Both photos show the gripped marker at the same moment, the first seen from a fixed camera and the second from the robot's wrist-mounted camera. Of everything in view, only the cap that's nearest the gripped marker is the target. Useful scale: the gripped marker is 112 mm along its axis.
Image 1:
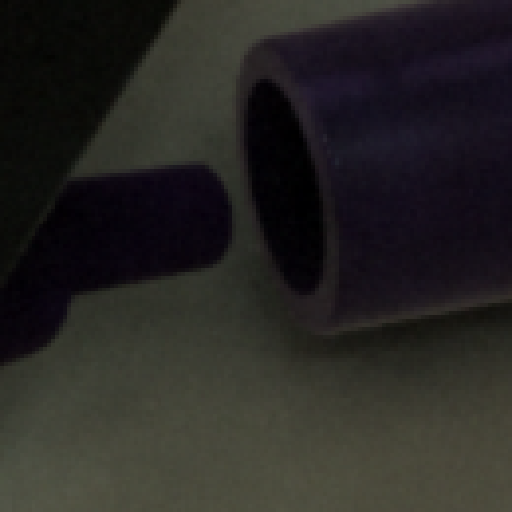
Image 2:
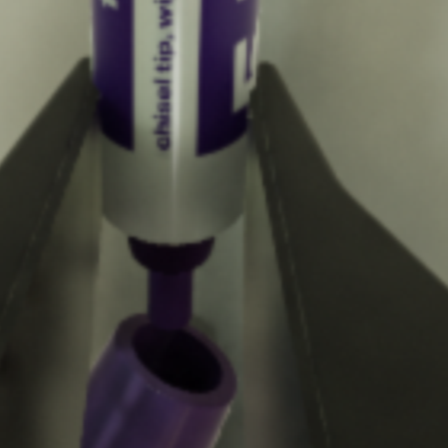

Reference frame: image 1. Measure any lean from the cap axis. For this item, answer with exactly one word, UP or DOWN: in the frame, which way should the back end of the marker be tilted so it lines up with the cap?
DOWN
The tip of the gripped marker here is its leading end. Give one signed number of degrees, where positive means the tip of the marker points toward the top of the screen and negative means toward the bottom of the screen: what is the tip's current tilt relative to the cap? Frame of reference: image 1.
-2
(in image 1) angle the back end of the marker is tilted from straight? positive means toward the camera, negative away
+26°
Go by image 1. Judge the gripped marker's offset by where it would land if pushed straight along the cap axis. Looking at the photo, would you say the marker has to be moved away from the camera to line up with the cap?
Yes
